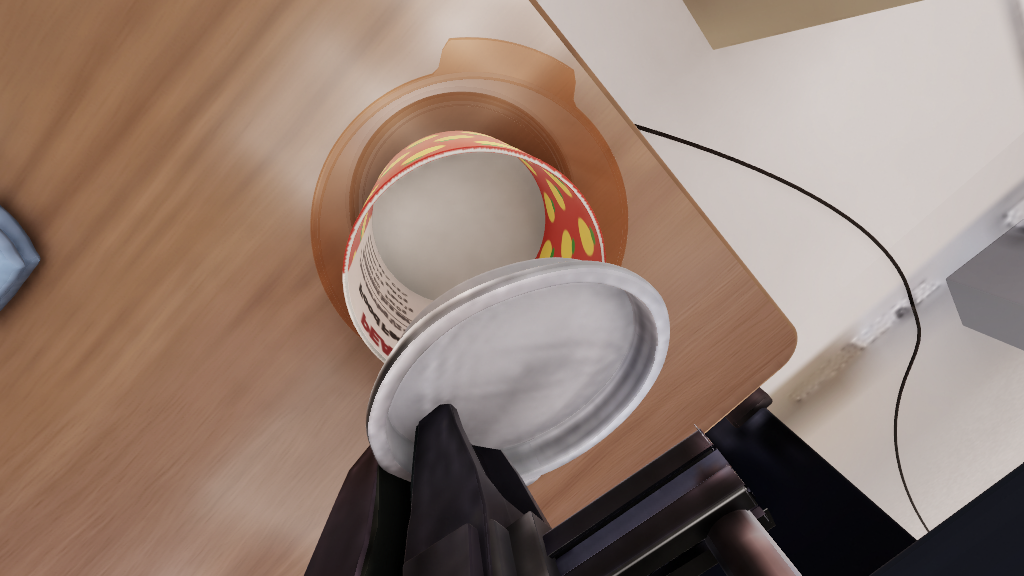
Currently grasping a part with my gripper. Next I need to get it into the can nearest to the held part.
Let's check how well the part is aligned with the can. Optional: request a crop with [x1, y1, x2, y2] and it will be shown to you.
[180, 26, 730, 576]
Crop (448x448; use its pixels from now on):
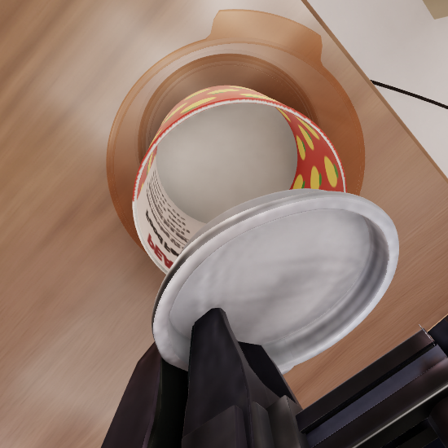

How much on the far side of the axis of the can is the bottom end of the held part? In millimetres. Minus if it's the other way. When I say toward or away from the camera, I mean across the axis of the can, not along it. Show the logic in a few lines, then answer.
Leading end at [274, 277], can at [245, 210]
Gap along the axis ≈ 13.6 mm
Pushed straight in, it lands at [265, 253]
Its miss has a component of 47.3 px away from the camera
Scale that way ≈ 2.97 px/mm
Offset = 47.3 / 2.97 = 15.9 mm
Answer: 15.9

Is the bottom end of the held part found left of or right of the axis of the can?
right

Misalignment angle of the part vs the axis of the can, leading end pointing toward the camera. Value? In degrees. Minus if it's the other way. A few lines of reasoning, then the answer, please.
If it were straight, the part would be seen about 35° from end-on
It's seen about 53° from end-on
Its back end leans 53 - 35 = 18° away from the camera, so its leading end points toward the camera
Answer: 18

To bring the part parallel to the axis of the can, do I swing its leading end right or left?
right

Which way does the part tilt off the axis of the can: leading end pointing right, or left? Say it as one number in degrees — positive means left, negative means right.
6

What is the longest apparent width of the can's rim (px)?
209

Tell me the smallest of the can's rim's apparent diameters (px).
190

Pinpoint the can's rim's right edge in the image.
[342, 175]

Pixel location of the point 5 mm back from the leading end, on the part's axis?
[281, 291]

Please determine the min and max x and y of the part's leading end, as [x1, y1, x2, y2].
[164, 187, 368, 344]

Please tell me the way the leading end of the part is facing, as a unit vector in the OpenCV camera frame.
[-0.36, -0.59, 0.72]

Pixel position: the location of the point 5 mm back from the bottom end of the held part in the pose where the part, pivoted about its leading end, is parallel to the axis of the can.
[278, 288]
